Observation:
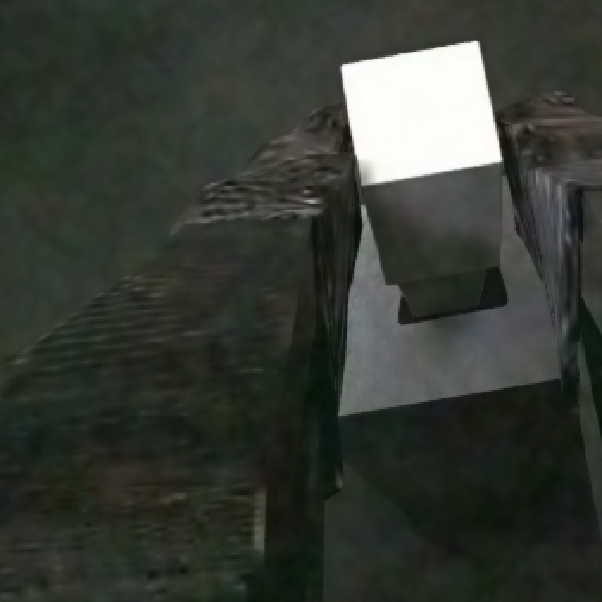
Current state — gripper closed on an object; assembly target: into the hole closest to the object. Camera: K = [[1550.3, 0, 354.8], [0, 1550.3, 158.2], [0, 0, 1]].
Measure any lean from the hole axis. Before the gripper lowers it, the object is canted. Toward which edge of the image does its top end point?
Right

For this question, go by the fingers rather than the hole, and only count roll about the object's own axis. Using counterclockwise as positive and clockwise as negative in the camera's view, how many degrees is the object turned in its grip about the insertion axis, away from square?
+6°

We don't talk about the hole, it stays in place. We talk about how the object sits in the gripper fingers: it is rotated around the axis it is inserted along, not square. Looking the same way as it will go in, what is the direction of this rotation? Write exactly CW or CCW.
CCW

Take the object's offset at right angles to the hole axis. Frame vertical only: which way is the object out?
Toward the bottom

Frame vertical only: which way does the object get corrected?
Toward the top

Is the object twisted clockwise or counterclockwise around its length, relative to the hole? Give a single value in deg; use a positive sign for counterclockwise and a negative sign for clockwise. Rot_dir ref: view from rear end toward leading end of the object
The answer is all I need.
5

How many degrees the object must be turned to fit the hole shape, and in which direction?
5° clockwise

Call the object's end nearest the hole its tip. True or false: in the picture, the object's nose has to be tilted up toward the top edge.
False

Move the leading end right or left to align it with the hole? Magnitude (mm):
0 mm
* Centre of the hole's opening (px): (451, 292)
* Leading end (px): (443, 297)
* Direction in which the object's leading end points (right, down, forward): [0.09, 0.33, 0.94]
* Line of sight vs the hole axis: 30°
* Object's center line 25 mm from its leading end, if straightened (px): (376, 211)
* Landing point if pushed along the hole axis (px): (453, 310)
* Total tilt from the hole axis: 19°
